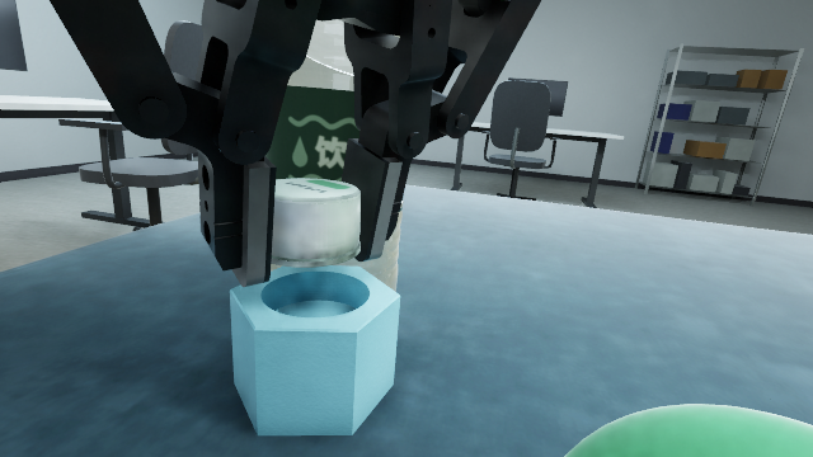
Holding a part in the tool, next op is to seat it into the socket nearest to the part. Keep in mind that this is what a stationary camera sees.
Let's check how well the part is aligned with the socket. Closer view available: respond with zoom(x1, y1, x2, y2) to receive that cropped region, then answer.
zoom(190, 140, 410, 360)
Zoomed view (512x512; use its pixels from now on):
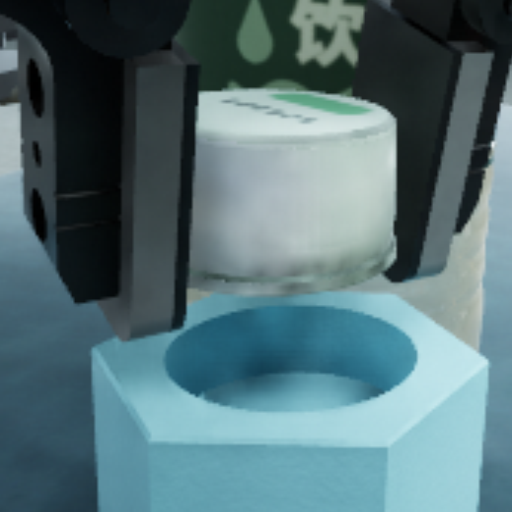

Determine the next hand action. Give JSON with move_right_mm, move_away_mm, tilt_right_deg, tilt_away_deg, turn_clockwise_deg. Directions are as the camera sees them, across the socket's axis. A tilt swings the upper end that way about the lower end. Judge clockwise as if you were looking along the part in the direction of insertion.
{"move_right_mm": 3.0, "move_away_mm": 0.4, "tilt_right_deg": 0, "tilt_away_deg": 0, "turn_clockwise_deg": 0}

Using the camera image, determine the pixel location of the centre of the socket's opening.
(294, 352)

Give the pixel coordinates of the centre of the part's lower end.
(273, 251)

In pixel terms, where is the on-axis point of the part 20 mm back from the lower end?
(273, 110)

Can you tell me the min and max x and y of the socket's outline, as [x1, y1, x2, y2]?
[164, 304, 417, 412]

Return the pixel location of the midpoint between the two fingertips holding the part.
(271, 235)

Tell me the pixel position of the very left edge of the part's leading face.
(145, 252)

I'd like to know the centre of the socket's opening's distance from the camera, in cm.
14.4 cm

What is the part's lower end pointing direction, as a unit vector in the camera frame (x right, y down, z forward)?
[-0.07, 0.96, 0.28]

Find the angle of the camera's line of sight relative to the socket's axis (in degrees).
65°

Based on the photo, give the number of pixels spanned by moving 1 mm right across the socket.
7.1

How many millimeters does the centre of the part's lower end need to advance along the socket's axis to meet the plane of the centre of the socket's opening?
15.6 mm

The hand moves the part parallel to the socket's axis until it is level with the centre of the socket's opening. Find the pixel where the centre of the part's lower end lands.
(272, 354)

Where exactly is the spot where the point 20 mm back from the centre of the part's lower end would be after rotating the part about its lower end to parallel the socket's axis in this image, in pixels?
(275, 110)
